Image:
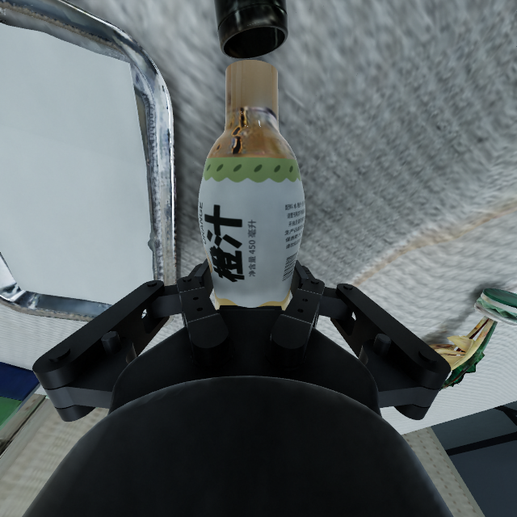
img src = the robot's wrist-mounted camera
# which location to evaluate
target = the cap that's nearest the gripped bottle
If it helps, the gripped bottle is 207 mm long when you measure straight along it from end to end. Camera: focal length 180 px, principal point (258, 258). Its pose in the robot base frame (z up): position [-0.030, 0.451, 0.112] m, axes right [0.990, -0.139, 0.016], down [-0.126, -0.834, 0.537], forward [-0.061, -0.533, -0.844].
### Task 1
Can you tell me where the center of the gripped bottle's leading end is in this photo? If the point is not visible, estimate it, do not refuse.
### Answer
(251, 73)

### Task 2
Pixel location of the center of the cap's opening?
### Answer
(254, 44)

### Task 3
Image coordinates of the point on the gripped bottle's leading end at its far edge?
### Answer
(253, 84)

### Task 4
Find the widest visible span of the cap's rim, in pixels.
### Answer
63 px

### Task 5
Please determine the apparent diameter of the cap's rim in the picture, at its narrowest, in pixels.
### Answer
28 px

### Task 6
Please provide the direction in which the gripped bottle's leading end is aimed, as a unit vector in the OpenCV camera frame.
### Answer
[0.01, -0.90, -0.44]

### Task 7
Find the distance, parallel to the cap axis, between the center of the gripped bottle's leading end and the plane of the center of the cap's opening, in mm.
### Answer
8.9 mm

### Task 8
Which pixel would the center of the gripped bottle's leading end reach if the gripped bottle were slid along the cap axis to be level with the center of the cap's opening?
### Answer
(248, 48)

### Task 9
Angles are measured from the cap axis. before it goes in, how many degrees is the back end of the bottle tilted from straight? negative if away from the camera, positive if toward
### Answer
+7°

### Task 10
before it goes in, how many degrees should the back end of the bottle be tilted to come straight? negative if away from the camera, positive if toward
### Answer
-7°

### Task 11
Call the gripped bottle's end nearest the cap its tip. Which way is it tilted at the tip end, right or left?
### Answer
right

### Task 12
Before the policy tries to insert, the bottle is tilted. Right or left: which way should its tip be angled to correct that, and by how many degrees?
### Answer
Left, 9 degrees

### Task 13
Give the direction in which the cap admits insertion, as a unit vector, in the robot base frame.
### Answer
[0.00, 1.00, 0.00]

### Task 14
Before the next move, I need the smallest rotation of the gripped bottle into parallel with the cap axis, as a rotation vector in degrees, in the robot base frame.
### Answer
[6, 0, 9]

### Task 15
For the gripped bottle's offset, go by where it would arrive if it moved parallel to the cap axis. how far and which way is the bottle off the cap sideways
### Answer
2.6 mm left

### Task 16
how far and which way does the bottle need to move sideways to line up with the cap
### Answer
2.6 mm right

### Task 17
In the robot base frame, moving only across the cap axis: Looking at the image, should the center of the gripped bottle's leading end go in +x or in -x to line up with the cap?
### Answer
+x

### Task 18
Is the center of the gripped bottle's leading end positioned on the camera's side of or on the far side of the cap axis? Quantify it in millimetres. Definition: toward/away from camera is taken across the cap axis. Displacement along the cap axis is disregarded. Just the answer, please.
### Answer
Far side, 2.4 mm

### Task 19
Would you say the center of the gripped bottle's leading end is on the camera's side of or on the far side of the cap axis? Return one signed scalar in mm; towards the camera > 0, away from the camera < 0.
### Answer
-2.4

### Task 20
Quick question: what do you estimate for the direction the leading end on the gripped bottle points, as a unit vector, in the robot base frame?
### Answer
[0.15, 0.98, -0.11]
